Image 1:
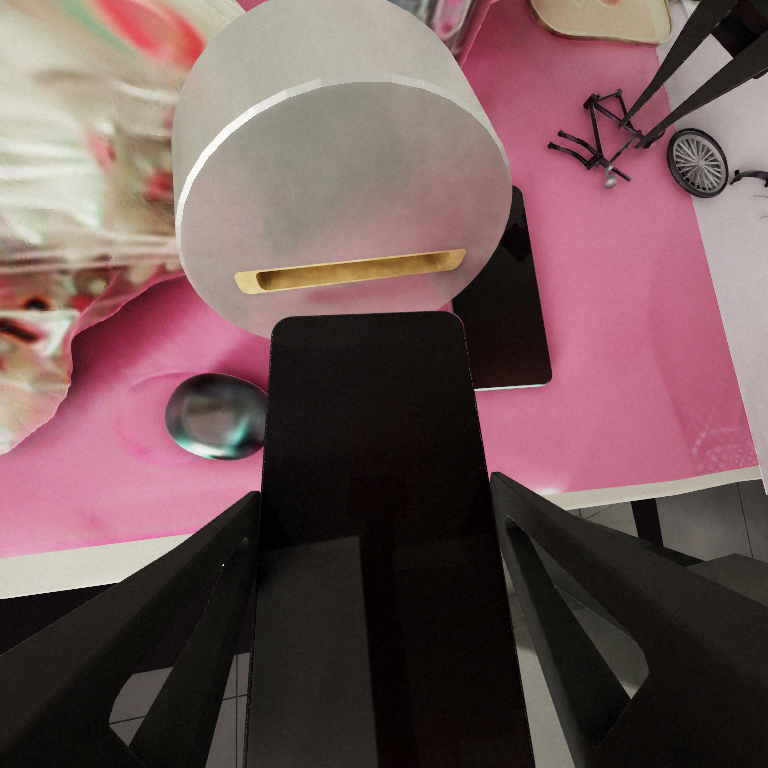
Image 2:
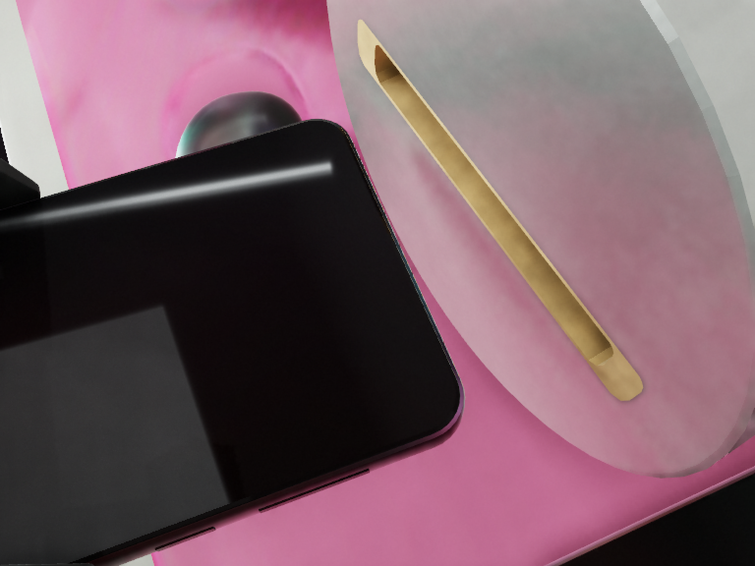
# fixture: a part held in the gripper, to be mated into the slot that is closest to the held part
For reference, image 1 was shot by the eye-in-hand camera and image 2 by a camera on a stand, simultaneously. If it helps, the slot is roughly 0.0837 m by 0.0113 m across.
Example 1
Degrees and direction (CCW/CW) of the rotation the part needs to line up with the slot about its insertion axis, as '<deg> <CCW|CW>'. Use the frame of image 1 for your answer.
7 CW

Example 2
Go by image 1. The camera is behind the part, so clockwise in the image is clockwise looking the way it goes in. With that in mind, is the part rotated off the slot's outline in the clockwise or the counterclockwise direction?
It's rotated off in the counterclockwise direction.

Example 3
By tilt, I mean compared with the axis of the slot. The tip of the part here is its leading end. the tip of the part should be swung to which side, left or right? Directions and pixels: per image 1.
left

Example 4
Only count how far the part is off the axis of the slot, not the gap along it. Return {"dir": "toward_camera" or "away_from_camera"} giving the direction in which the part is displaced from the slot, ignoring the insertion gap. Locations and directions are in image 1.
{"dir": "away_from_camera"}

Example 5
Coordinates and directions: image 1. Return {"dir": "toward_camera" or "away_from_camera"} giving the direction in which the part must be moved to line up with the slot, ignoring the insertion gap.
{"dir": "toward_camera"}

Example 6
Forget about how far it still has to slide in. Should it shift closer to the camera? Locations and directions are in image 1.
Yes
